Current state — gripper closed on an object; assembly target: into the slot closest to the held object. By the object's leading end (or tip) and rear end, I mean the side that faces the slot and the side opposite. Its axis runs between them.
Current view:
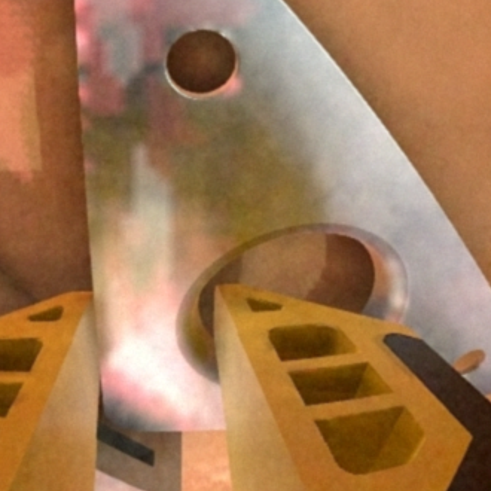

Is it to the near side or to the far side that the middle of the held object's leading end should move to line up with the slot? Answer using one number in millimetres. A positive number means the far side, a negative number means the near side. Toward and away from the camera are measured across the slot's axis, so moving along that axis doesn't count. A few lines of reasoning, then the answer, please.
Leading end at (117, 422), slot at (98, 430)
Gap along the axis ≈ 1.1 mm
Pushed straight in, it lands at (113, 423)
Its miss has a component of 16.5 px to the far side
Scale that way ≈ 2.96 px/mm
Offset = 16.5 / 2.96 = 5.6 mm
Answer: -5.6
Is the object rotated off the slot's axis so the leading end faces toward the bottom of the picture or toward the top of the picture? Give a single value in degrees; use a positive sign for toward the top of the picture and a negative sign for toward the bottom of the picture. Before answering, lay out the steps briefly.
Leading end at (117, 422)
50 mm back along its center line: (306, 311)
If it were straight, that would be at (313, 326)
The difference has a component of 17.0 px toward the top of the picture
At about 5.39 px/mm, that's 17.0 / 5.39 = 3.2 mm
Its rear end leans asin(3.2 / 50) = 4° that way, so its leading end points toward the bottom of the picture
Answer: -4
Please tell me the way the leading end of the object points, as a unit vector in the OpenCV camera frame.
[-0.70, 0.61, 0.37]
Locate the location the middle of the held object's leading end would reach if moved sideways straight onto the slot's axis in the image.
(102, 429)
